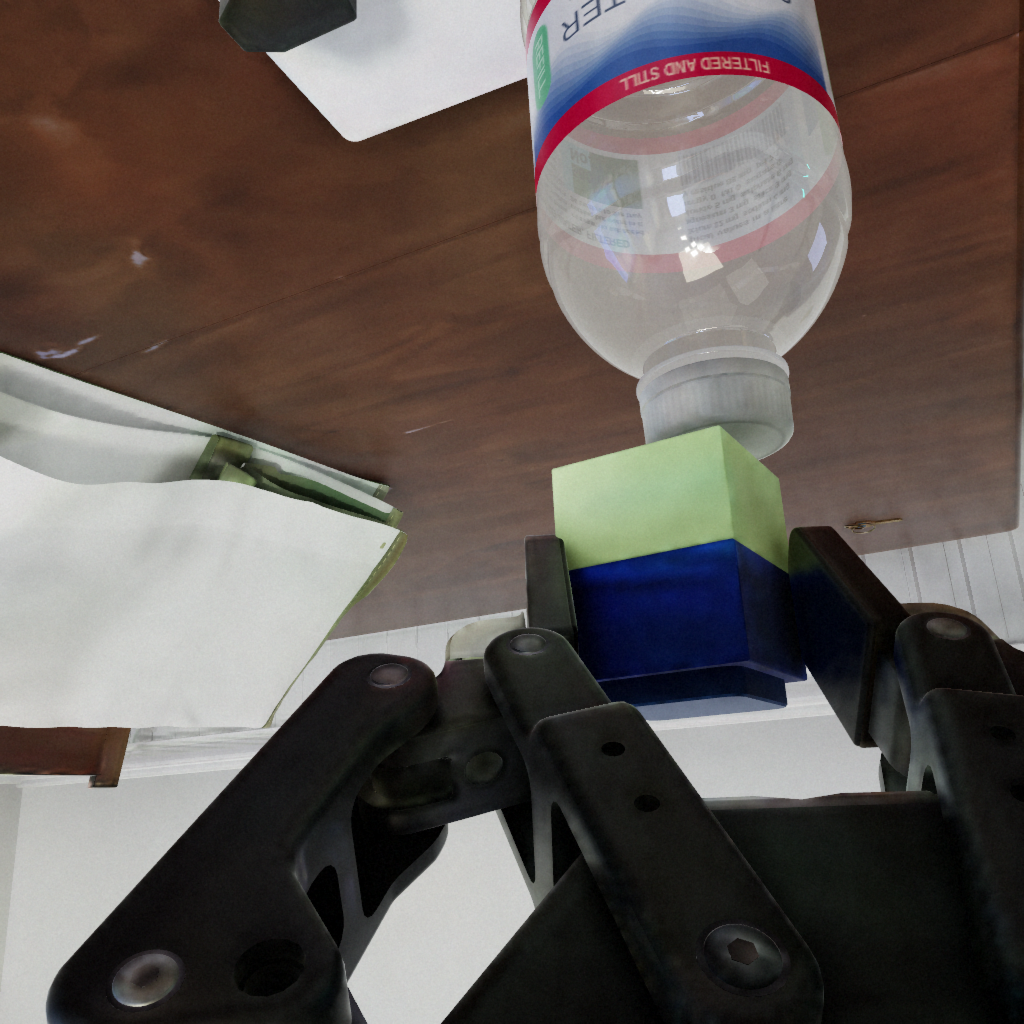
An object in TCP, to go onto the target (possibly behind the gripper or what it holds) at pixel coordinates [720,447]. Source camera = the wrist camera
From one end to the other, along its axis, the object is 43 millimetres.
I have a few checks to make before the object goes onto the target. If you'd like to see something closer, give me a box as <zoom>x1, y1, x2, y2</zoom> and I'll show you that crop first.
<zoom>450, 310, 960, 820</zoom>
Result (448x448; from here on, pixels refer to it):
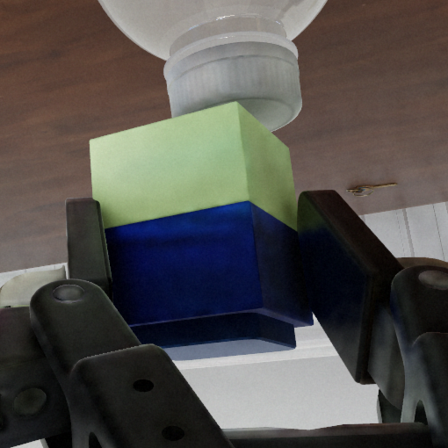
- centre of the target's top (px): [237, 120]
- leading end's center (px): [191, 143]
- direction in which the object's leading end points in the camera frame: [-0.04, -0.95, 0.32]
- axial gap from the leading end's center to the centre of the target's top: 0.0060 m
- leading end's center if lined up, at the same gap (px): [240, 146]
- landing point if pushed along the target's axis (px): [188, 116]
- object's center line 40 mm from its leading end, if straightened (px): [213, 335]
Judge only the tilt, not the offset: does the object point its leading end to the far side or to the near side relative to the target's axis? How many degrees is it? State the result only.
0 degrees
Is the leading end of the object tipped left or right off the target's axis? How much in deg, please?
right, 1 degree
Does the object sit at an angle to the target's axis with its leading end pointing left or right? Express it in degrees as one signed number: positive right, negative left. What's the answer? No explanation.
+1
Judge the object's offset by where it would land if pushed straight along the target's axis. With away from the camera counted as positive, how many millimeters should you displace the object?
5.9 mm
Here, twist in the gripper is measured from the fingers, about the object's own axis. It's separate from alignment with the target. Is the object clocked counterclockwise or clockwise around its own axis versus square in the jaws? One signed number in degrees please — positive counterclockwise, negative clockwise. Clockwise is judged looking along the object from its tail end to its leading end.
+32
